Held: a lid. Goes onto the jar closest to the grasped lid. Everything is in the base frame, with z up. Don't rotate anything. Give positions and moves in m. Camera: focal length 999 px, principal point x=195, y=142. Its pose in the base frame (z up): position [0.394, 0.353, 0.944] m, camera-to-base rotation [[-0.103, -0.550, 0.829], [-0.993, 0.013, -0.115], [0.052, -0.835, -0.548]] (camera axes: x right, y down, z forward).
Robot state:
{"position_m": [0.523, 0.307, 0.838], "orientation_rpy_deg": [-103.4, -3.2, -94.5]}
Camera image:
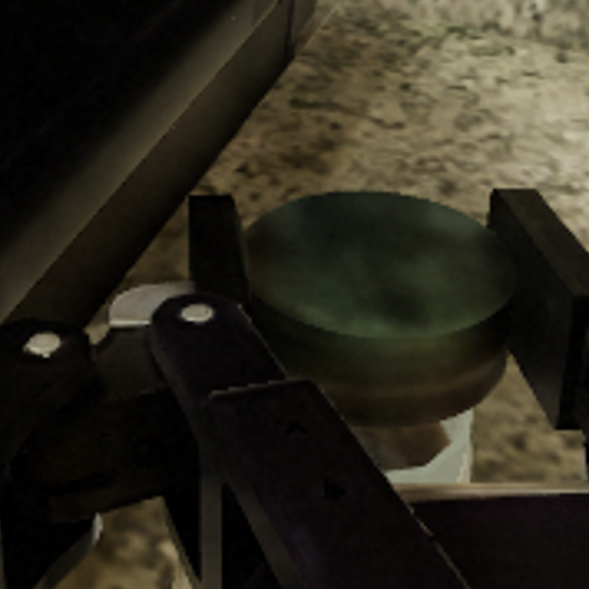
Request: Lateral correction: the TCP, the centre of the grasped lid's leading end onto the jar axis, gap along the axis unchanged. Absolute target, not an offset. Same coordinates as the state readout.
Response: [0.521, 0.308, 0.838]
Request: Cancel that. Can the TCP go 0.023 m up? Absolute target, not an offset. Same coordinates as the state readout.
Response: [0.523, 0.307, 0.861]
